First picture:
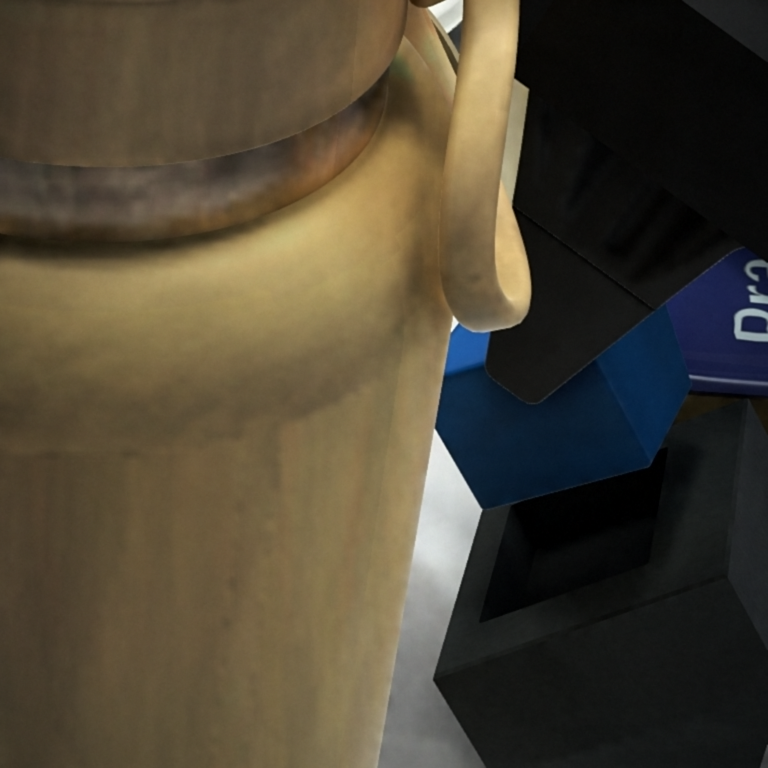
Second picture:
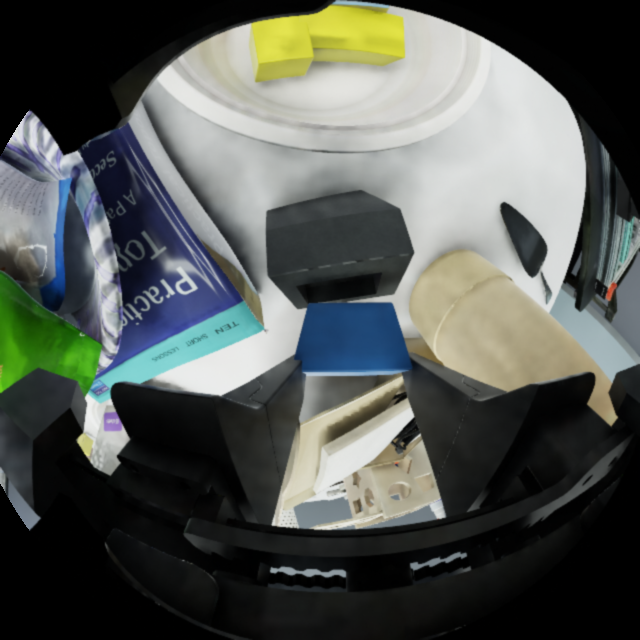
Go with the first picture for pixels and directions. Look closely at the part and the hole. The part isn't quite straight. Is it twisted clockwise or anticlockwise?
clockwise

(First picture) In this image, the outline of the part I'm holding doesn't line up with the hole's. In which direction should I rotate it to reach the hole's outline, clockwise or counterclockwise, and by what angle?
Counterclockwise, 5.0°.

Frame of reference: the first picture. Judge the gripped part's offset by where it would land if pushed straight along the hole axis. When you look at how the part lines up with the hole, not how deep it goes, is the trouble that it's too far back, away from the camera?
No

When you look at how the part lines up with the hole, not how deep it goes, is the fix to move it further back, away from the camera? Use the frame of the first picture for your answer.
Yes

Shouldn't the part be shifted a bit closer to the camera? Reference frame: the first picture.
No

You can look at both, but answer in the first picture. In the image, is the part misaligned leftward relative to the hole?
No

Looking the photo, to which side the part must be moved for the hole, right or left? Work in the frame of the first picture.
Left

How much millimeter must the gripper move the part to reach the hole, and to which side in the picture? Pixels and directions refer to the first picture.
9.8 mm to the left

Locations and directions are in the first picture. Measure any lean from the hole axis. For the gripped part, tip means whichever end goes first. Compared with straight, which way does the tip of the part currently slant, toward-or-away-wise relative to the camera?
Toward the camera

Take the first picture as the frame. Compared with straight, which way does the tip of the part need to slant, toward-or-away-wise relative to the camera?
Away from the camera

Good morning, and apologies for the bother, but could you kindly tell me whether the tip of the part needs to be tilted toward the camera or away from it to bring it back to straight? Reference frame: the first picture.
Away

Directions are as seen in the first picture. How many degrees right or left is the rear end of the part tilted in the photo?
6.0° right.
